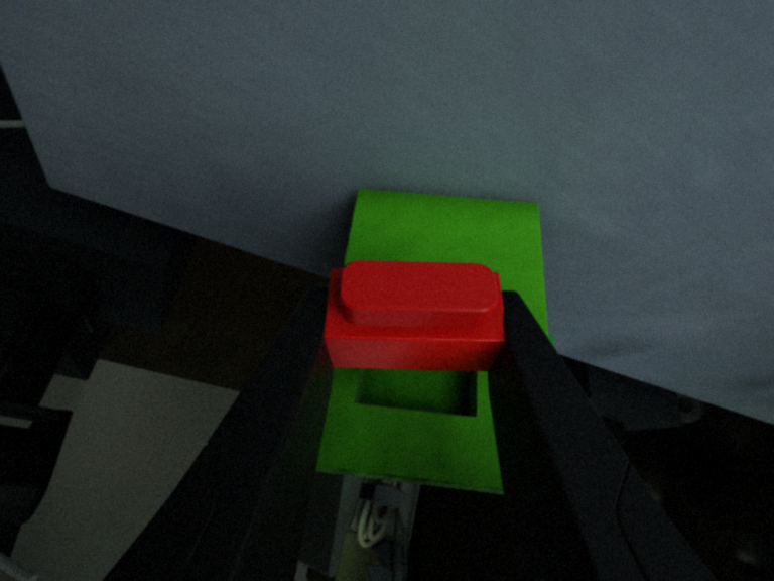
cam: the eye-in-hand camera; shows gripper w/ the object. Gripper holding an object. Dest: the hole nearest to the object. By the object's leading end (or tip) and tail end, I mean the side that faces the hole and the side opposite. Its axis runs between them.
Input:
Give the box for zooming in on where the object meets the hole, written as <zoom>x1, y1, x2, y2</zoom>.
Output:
<zoom>270, 200, 550, 480</zoom>
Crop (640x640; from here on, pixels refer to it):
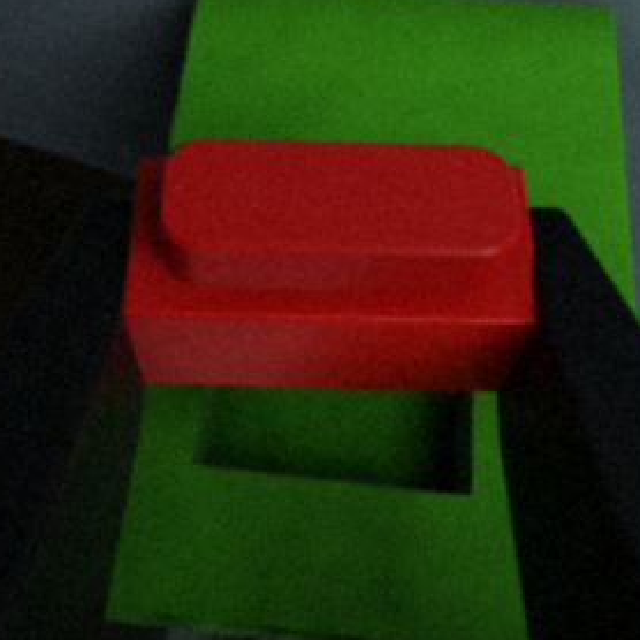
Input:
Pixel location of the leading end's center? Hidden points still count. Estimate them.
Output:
(319, 314)
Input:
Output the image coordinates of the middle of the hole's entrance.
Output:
(336, 414)
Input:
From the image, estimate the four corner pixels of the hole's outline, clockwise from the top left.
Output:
(210, 339), (473, 366), (472, 496), (192, 464)
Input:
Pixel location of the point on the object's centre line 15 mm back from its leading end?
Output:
(328, 238)
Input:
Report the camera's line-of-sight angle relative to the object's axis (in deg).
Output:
24
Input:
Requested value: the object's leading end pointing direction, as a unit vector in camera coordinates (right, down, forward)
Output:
[0.00, 0.51, 0.86]
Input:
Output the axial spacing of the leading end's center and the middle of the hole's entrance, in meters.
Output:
0.0336
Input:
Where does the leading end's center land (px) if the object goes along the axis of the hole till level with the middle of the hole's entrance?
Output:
(308, 409)
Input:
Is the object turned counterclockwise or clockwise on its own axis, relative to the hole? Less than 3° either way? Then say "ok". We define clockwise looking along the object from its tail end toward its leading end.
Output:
Counterclockwise
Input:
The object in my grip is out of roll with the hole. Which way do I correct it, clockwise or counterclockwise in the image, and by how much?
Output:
Clockwise, by 5°.
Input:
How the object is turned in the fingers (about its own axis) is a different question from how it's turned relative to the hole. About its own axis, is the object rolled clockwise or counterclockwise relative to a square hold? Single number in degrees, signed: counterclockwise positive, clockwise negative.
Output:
1
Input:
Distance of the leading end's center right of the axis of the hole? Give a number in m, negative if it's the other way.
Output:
-0.0036
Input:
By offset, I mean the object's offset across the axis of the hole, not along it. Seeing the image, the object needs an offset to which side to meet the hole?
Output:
The right
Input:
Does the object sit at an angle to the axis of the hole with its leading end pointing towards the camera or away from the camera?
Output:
Towards
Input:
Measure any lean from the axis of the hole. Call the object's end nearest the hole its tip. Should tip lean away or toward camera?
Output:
away
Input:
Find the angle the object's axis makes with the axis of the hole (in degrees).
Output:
3
